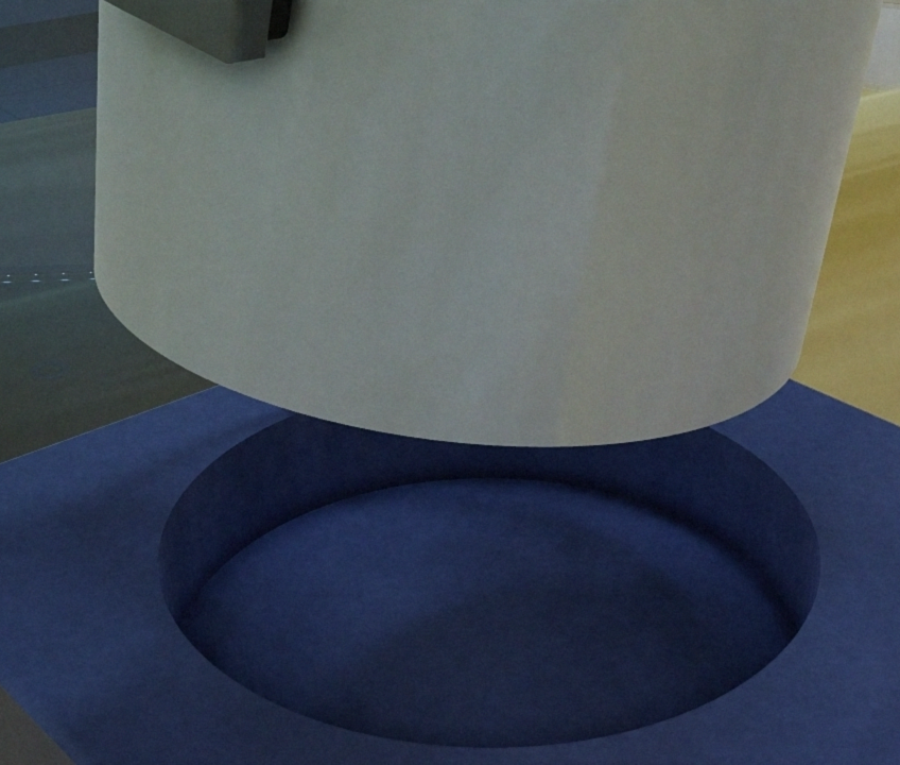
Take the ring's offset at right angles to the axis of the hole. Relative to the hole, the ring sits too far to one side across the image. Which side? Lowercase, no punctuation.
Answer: left

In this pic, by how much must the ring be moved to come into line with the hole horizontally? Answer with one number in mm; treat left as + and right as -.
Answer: -4.4 mm

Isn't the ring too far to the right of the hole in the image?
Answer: No

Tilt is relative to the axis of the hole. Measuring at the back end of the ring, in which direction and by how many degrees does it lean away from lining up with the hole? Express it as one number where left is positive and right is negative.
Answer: -7.1°

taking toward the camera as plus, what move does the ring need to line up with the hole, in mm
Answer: -1.1 mm

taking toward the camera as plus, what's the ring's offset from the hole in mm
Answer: +1.1 mm

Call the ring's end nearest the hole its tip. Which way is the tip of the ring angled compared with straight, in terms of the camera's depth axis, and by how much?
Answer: Toward the camera, 1.8°

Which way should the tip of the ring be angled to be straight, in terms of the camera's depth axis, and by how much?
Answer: Away from the camera, 1.8°

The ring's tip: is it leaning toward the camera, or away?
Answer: toward
